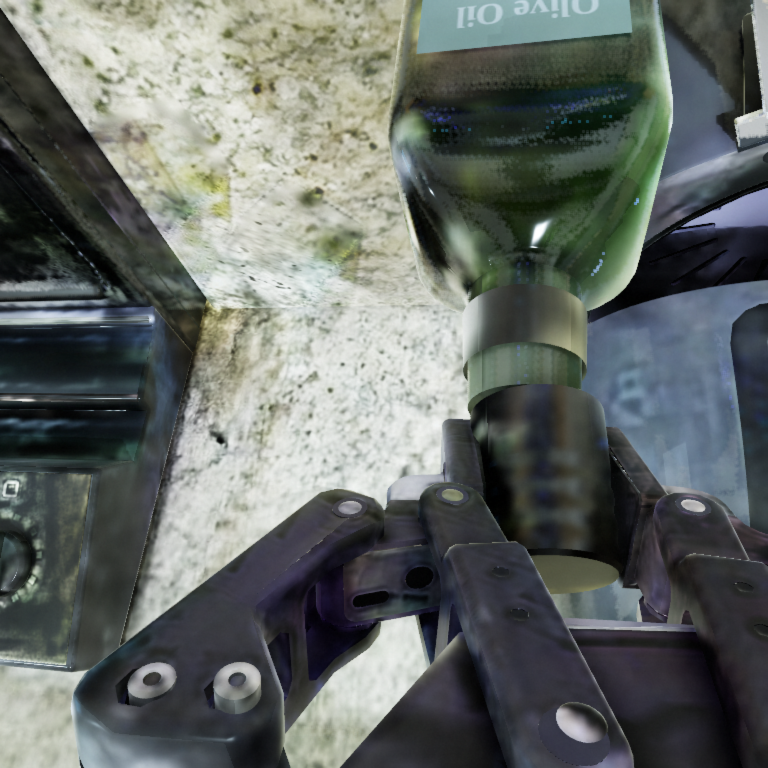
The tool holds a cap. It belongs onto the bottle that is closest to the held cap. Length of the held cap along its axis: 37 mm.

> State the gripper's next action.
Tilt the cap's tail end 2.9° to the left and 4.1° further from the camera, pivoting on its leading end. Shift the cap 2.8 mm to the left and 4.2 mm further from the camera. Then slide it straight on.
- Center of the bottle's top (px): (523, 409)
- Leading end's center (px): (535, 417)
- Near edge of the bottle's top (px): (523, 384)
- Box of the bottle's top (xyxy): [467, 384, 582, 432]
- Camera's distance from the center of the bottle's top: 16.9 cm
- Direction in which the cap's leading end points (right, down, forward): [0.06, -0.85, 0.52]
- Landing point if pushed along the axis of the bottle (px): (535, 402)
